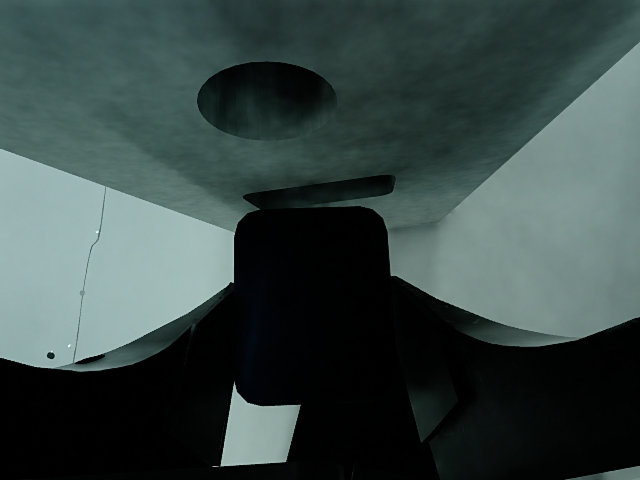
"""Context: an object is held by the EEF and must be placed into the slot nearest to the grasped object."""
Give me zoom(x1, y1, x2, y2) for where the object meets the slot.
zoom(170, 120, 530, 480)
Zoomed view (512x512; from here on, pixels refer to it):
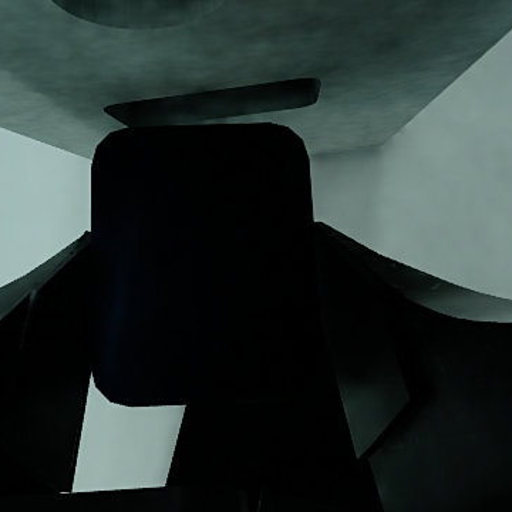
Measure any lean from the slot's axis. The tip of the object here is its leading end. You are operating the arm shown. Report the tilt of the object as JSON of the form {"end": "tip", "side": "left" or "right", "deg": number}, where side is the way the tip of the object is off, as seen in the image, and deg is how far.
{"end": "tip", "side": "right", "deg": 3.0}
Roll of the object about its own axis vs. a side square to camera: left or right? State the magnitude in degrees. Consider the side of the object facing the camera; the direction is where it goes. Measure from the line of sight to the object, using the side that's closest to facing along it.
0.3° left
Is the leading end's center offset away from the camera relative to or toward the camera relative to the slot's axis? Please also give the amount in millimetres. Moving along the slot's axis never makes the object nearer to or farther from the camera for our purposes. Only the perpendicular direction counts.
2 mm away
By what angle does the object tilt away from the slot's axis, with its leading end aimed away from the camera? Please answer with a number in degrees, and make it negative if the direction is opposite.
0.8
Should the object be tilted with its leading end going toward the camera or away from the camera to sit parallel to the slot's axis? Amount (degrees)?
0.8° toward
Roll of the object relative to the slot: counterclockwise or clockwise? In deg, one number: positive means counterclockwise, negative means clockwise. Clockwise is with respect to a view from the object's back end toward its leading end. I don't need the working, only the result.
-10.4
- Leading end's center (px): (200, 132)
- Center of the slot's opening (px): (214, 106)
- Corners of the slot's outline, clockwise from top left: (96, 106), (323, 75), (316, 105), (132, 129)
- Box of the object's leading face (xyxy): [109, 118, 288, 143]
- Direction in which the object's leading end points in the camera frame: [-0.04, -0.99, 0.16]
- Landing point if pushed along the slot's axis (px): (198, 109)
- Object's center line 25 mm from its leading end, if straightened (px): (206, 208)
